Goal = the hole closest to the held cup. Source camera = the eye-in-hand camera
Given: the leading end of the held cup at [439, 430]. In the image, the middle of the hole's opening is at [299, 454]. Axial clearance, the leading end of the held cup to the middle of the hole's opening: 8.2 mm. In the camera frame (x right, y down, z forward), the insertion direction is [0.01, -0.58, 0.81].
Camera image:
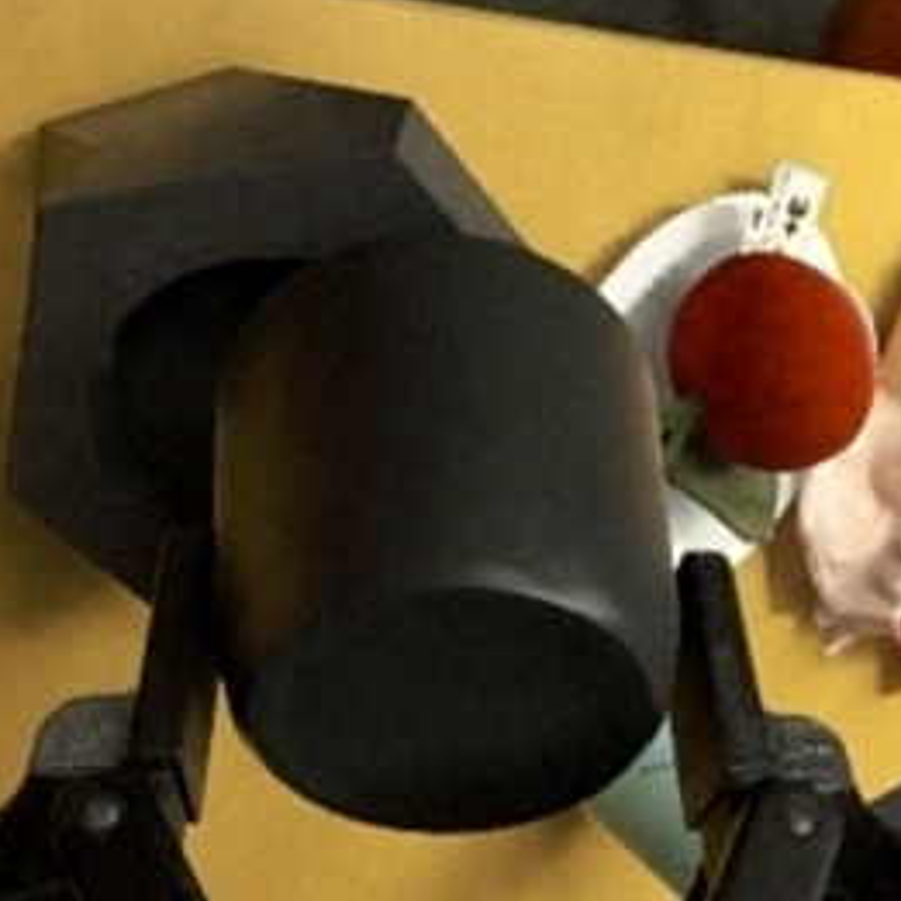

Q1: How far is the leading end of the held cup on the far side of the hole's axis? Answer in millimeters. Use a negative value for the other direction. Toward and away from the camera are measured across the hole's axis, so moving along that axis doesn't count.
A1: -16.7

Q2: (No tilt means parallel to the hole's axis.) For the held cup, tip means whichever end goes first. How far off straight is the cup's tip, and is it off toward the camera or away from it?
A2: 6°, toward the camera

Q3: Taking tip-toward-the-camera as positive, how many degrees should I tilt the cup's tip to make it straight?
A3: -6 degrees

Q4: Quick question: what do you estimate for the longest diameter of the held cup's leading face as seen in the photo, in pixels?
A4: 437 px

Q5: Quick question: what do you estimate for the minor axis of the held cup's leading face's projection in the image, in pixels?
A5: 351 px

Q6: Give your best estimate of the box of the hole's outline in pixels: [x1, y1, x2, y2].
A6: [89, 258, 504, 609]

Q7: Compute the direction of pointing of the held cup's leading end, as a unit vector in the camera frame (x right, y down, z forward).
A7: [-0.05, -0.67, 0.74]

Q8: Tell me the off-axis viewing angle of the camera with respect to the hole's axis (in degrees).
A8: 32°

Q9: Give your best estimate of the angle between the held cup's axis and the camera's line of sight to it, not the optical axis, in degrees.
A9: 36°

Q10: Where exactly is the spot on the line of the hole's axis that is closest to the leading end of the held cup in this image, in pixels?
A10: [292, 475]

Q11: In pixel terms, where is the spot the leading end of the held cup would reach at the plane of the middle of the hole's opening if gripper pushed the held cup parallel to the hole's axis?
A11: [441, 410]

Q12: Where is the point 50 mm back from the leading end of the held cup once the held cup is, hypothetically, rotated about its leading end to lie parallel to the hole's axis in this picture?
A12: [424, 597]
